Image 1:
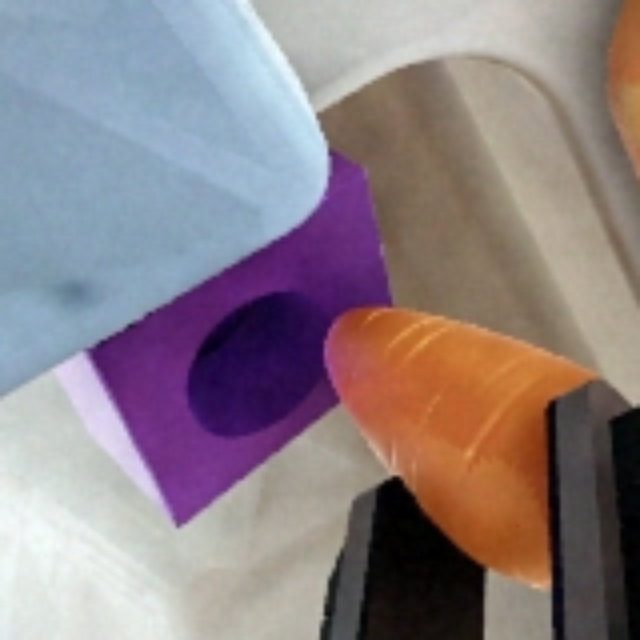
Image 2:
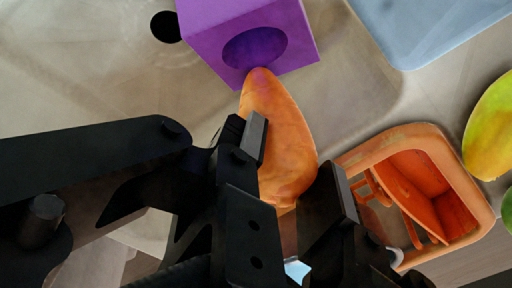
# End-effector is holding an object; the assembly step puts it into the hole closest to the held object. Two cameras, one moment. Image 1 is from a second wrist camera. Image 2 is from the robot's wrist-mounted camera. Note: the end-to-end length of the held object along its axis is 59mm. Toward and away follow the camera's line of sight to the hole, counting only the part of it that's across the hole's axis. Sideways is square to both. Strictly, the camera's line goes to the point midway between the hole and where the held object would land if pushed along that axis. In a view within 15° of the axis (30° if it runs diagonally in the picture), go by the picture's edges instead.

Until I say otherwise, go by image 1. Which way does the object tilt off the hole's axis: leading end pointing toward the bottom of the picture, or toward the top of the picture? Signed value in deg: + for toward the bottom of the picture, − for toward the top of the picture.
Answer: 2
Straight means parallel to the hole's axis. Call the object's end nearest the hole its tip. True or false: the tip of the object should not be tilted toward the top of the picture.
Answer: False
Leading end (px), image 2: (258, 68)
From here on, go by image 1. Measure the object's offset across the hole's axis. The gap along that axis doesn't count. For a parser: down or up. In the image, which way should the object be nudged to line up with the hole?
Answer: down
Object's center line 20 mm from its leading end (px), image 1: (424, 390)
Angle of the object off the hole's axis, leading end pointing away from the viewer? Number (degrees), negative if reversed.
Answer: -3
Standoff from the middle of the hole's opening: 0.3 mm
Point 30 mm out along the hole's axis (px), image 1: (391, 470)
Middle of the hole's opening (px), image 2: (255, 49)
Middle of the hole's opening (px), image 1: (264, 364)
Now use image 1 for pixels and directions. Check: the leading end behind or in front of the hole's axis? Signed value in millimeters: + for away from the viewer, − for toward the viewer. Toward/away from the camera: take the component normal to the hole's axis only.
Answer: 8.4
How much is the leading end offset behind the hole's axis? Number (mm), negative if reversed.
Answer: 8.4
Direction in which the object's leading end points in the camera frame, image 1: [-0.75, -0.42, 0.51]
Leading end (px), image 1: (336, 330)
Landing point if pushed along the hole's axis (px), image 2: (258, 68)
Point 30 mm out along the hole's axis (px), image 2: (272, 118)
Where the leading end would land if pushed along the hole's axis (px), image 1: (335, 329)
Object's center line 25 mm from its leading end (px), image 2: (270, 123)
